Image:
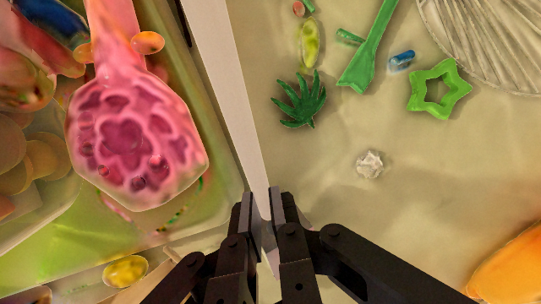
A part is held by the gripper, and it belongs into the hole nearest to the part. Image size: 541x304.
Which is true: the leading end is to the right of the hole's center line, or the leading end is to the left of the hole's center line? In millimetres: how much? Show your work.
Leading end at (269, 218), hole at (275, 226)
Gap along the axis ≈ 13.3 mm
Pushed straight in, it lands at (273, 229)
Its miss has a component of 3.4 px to the left
Scale that way ≈ 1.45 px/mm
Offset = 3.4 / 1.45 = 2.3 mm
Answer: left, 2.3 mm

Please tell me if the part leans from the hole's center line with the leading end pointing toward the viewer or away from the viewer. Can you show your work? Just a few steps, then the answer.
If it were straight, the part would be seen about 37° from end-on
It's seen about 49° from end-on
Its tail end leans 49 - 37 = 12° away from the viewer, so its leading end points toward the viewer
Answer: toward
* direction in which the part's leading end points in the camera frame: [0.23, 0.87, 0.44]
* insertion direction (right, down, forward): [0.19, 0.77, 0.61]
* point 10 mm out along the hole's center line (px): (273, 217)
